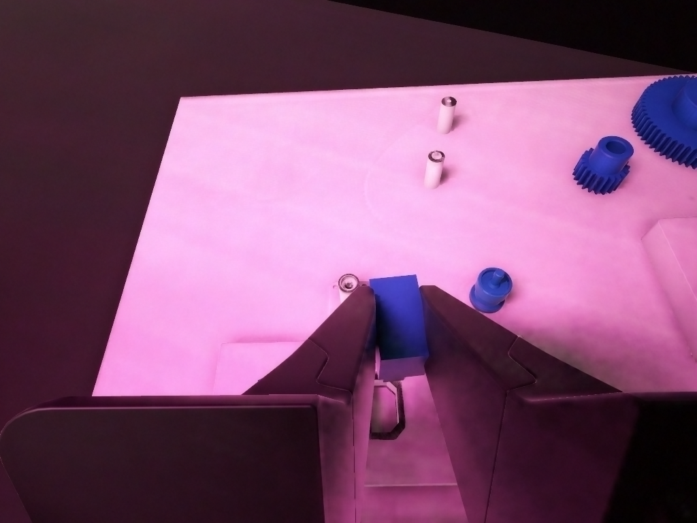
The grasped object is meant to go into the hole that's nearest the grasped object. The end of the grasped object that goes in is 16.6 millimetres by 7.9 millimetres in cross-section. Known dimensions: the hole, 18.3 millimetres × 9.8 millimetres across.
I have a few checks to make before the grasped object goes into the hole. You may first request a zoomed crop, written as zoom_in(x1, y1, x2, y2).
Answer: zoom_in(290, 280, 470, 460)
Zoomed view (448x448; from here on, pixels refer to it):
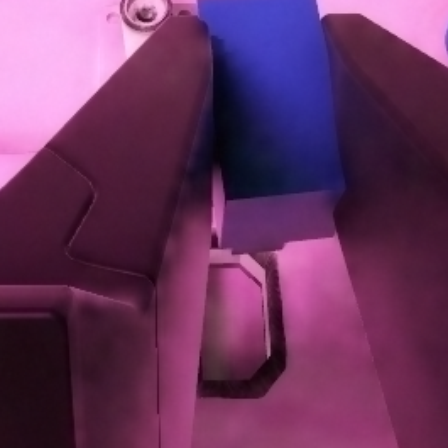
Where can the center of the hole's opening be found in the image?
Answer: (233, 311)
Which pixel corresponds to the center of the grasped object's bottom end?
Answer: (254, 181)
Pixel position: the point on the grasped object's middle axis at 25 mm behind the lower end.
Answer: (270, 94)
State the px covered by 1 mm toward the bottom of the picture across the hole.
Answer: 7.3
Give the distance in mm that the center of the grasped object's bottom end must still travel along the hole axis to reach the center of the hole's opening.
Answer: Unclear when looking along the axis: roughly 26 to 43 mm. A look from the side would settle it.
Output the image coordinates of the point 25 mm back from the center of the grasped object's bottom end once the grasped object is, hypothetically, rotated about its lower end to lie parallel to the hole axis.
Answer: (266, 95)
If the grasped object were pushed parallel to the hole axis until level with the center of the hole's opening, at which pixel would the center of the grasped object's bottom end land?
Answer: (243, 258)
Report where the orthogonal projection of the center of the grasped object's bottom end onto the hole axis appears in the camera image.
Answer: (242, 244)
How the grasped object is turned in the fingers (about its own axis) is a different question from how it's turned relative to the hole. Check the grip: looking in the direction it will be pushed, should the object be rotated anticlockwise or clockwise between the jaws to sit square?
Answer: It should be rotated clockwise between the jaws.
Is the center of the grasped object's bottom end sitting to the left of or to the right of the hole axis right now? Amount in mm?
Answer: right, 1.8 mm
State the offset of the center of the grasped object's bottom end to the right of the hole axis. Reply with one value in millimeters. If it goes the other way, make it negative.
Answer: 1.8
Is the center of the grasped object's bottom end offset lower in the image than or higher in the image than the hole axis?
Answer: higher
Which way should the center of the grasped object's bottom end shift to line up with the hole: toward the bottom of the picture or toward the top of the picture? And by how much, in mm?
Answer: down, 7.4 mm
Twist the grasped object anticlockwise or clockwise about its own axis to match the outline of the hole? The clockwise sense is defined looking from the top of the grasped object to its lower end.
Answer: clockwise
